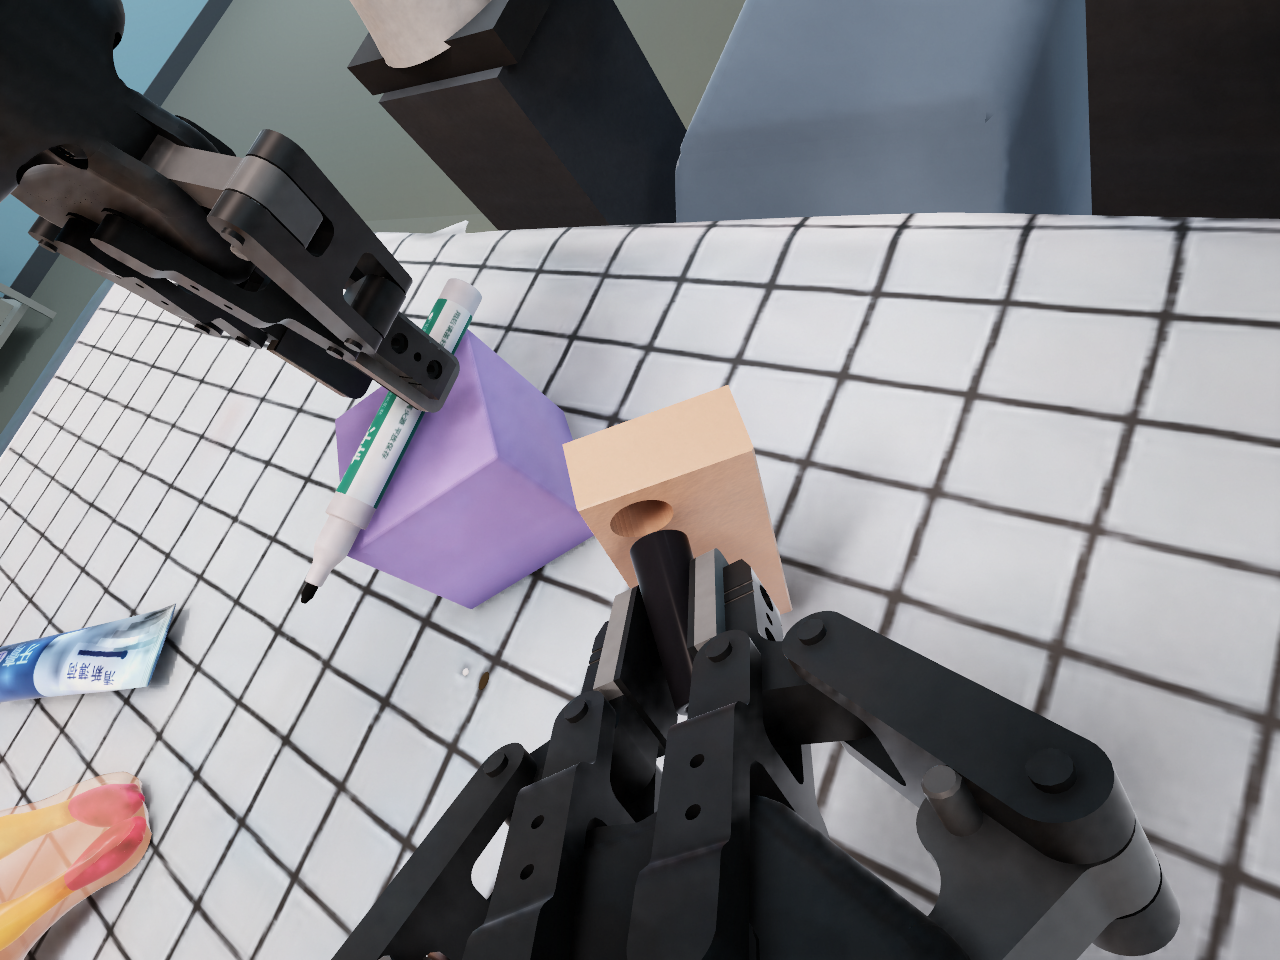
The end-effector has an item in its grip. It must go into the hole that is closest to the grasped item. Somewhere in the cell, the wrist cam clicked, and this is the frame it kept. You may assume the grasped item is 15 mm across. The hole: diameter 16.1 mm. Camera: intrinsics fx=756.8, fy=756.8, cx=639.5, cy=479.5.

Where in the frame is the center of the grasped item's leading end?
(658, 545)
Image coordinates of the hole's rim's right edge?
(673, 510)
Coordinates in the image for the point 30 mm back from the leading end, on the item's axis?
(691, 657)
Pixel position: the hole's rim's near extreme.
(637, 502)
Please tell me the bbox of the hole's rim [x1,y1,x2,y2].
[610, 499, 673, 537]
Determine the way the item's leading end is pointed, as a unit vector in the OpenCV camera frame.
[-0.24, -0.81, 0.54]
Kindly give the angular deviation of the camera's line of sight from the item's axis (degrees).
62 degrees
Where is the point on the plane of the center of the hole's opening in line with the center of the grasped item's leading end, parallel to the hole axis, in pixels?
(653, 527)
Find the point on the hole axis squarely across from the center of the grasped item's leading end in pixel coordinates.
(646, 536)
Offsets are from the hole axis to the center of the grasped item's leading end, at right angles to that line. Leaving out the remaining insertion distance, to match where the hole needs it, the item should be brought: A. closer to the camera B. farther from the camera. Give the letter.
A
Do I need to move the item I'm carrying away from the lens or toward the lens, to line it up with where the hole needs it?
I need to move it toward the lens.
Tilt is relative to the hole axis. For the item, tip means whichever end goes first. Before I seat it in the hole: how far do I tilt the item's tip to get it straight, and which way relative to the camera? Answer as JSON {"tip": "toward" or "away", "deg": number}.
{"tip": "away", "deg": 2}
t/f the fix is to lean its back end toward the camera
true
